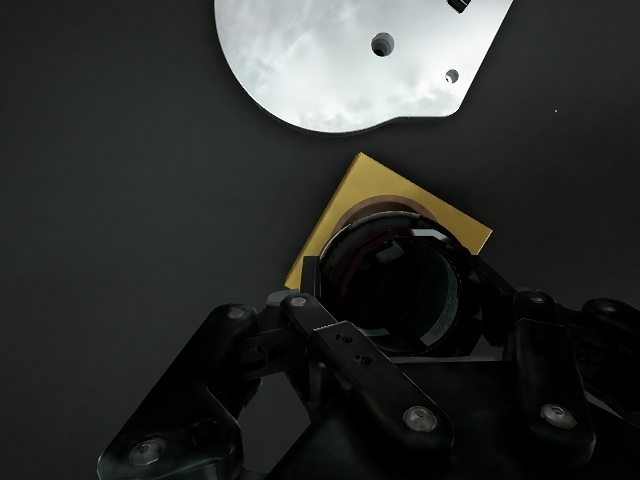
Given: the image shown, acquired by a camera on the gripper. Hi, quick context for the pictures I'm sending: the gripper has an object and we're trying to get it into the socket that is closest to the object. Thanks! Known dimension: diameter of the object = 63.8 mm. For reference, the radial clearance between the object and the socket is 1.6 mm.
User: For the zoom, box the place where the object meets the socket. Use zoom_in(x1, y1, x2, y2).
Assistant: zoom_in(160, 70, 520, 430)
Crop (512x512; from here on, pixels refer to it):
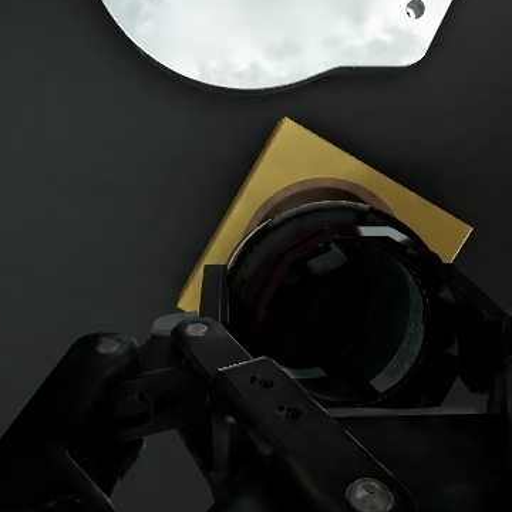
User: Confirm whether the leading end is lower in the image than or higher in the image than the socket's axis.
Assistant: Lower
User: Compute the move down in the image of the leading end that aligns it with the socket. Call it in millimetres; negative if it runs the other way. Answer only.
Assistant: -11
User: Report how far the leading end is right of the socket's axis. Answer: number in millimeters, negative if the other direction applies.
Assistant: -13
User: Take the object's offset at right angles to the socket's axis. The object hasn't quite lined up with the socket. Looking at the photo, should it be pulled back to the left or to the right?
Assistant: It should be pulled back to the right.
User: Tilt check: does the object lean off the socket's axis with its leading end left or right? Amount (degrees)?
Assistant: 0 degrees
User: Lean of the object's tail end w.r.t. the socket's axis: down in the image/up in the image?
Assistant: Up
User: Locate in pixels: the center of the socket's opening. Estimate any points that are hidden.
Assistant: [322, 263]
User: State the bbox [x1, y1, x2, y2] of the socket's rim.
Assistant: [246, 186, 398, 336]
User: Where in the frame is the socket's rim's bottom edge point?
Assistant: [320, 336]
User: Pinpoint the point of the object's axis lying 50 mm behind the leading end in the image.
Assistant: [313, 302]
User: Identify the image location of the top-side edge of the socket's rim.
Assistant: [324, 186]
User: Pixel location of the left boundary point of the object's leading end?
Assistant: [224, 290]
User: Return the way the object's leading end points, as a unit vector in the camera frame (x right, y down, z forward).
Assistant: [-0.01, 0.01, 1.00]
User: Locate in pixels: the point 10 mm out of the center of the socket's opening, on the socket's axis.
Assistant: [327, 267]
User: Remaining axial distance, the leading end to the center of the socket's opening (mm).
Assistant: Hard to tell when looking along the axis: probably 0 to 24 mm. A side view would help.
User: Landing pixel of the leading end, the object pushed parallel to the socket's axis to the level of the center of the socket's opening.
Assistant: [292, 287]
